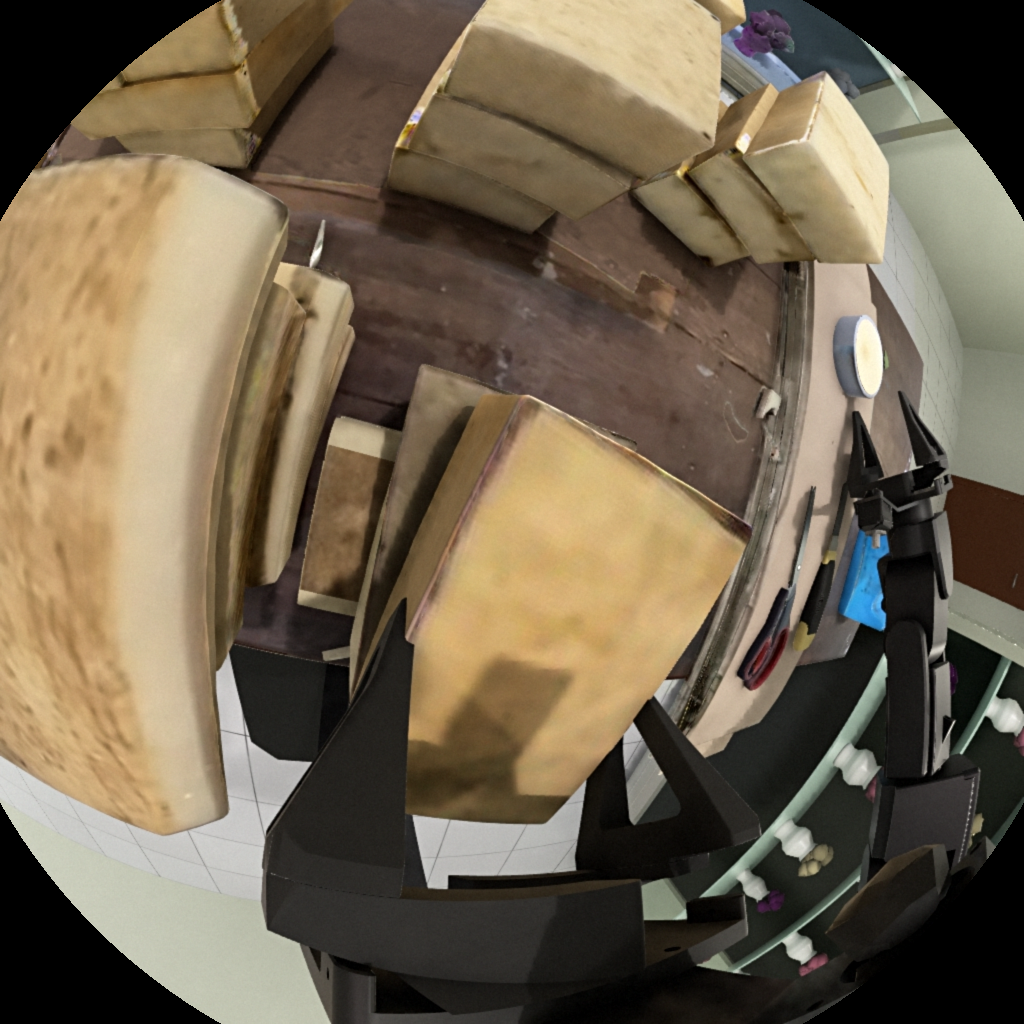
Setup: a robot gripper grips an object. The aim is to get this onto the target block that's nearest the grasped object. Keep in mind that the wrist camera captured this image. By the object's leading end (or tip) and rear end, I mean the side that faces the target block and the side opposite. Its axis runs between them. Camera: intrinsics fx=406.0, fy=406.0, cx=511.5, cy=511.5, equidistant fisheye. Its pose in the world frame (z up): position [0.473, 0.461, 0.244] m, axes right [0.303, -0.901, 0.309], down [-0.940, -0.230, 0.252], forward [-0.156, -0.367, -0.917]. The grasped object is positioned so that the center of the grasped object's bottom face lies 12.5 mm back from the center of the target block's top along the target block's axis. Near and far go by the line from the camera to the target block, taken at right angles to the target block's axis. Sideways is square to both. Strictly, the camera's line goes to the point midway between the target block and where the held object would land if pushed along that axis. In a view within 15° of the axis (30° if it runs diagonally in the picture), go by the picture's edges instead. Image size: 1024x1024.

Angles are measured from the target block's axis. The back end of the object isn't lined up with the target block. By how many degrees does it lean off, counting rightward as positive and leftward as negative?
-4°
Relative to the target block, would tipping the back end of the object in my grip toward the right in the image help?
Yes
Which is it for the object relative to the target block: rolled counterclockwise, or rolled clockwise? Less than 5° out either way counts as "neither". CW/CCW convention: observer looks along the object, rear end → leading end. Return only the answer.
clockwise
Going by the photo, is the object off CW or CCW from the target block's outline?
It's off 8° CW.
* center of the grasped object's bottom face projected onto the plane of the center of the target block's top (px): (494, 595)
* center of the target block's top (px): (485, 582)
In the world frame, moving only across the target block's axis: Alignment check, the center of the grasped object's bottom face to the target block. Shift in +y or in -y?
+y
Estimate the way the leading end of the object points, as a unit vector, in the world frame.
[0.04, -0.05, -1.00]
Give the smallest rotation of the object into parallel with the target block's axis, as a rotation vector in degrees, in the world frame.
[3, 2, 0]
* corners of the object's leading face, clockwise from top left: (483, 388), (669, 491), (516, 745), (344, 708)
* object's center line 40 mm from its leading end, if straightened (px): (542, 670)
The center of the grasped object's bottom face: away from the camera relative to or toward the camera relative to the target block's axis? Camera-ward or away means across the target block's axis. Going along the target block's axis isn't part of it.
away
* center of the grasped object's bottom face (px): (503, 609)
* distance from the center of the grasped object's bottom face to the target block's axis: 7.4 mm
